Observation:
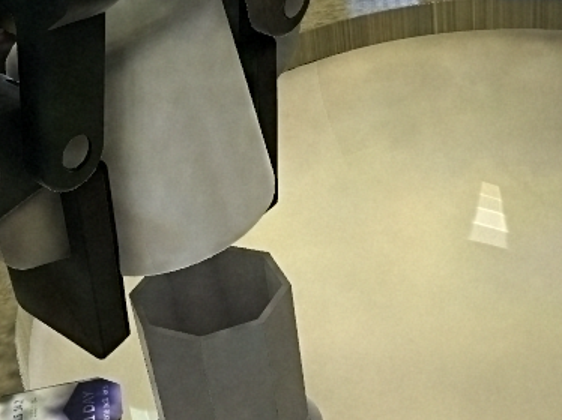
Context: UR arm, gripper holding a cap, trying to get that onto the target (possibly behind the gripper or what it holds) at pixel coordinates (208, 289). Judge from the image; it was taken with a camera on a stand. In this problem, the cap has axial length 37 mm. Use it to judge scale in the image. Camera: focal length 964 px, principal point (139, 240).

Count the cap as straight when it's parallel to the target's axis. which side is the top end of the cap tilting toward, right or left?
left
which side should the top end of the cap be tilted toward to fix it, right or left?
right
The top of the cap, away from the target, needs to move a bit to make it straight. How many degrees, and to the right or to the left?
8° to the right
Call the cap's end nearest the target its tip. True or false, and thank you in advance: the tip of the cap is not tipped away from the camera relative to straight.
True
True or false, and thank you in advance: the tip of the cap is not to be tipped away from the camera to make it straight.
False
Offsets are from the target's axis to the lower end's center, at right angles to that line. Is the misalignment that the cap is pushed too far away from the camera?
No
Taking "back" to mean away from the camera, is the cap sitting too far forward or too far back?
too far forward
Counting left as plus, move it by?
-3 mm
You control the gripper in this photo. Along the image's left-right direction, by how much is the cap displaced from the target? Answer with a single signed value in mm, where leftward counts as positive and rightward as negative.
+3 mm
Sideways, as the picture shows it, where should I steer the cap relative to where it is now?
Further right
